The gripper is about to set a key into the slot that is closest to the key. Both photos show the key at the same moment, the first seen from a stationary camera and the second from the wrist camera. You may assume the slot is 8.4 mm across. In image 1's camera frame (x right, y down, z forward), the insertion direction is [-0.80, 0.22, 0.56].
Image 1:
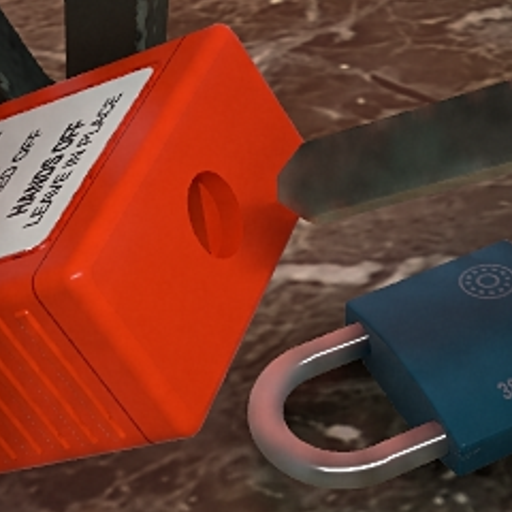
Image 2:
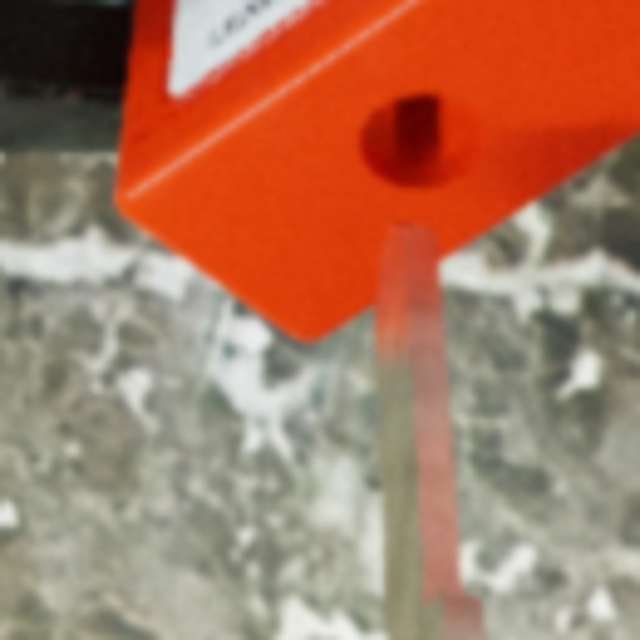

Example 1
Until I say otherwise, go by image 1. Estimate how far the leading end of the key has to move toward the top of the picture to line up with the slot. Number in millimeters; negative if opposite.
-0.3

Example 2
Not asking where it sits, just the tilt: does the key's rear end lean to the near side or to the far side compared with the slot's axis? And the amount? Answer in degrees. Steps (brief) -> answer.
If it were straight, the key would be seen about 58° from end-on
It's seen about 58° from end-on
Its rear end leans 58 - 58 = 0°
Final answer: 0°

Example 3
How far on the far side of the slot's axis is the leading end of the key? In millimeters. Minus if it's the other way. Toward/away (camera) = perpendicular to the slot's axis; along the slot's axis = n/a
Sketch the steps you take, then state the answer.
Image 1: leading end at (282, 191), slot at (215, 214)
Image 2: leading end at (404, 237), slot at (422, 142)
Let g be the gap along the axis, d the offset away from image 1's camera, and s the offset downward in image 1
s ≈ -0.3 mm
In image 1 it looks 6.2 mm out along the axis: 0.82 g + 0.57 d = 6.2
In image 2 it looks -1.6 mm across the axis (right is positive): 0.99 d + 0.12 s = -1.6
Solving: g = 8.7 mm, d = -1.6 mm
Final answer: -1.6

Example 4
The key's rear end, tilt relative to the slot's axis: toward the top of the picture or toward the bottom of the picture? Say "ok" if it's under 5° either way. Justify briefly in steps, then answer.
Leading end at (282, 191)
20 mm back along its center line: (482, 133)
If it were straight, that would be at (483, 133)
The difference has a component of 0.1 px toward the top of the picture
At about 12.34 px/mm, that's 0.1 / 12.34 = 0.0 mm
Its rear end leans asin(0.0 / 20) = 0° that way
Final answer: ok
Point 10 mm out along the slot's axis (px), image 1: (305, 189)
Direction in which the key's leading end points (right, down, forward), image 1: [-0.80, 0.22, 0.56]
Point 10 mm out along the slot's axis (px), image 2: (431, 252)
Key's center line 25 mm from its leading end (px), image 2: (422, 585)
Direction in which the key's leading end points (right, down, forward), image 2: [-0.06, -0.59, 0.81]
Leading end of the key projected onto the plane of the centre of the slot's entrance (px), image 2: (398, 142)
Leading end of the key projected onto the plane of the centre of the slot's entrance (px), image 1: (205, 214)

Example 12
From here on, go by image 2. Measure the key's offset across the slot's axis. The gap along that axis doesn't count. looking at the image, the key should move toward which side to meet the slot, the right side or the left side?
the right side

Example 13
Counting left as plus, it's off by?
1.6 mm

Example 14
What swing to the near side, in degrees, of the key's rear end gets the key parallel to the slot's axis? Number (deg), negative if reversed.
0
